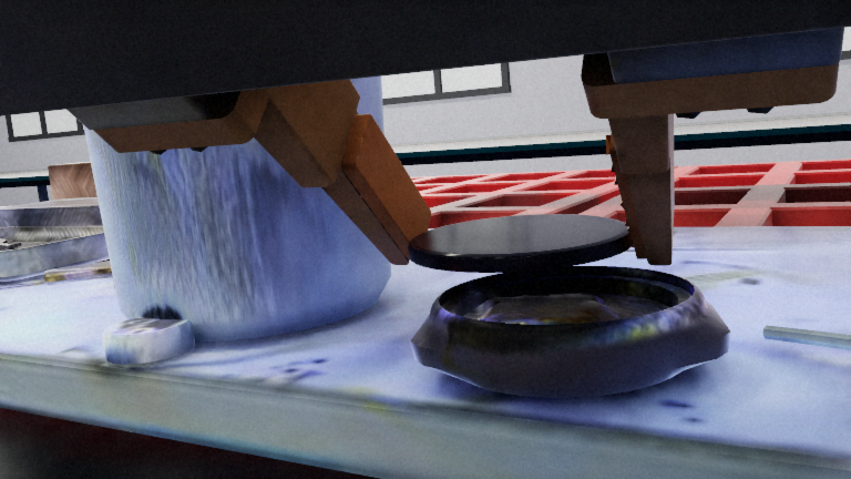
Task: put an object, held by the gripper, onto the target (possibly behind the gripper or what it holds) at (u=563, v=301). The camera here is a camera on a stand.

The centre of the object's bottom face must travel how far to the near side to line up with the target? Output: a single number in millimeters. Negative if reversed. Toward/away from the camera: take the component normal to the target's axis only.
15.0

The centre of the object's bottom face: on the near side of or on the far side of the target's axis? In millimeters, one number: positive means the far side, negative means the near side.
15.0

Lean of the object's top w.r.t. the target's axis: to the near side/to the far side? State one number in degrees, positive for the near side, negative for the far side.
2

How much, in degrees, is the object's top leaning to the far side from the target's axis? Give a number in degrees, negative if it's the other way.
-2

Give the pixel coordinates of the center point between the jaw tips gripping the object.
(525,235)

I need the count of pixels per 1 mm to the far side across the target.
1.3

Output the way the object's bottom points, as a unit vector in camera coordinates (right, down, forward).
[0.09, 0.98, 0.18]

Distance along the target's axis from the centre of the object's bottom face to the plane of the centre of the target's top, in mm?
8.1 mm

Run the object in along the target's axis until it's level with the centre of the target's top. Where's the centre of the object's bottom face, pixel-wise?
(521,285)

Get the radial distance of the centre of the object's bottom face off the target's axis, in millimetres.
16.9 mm
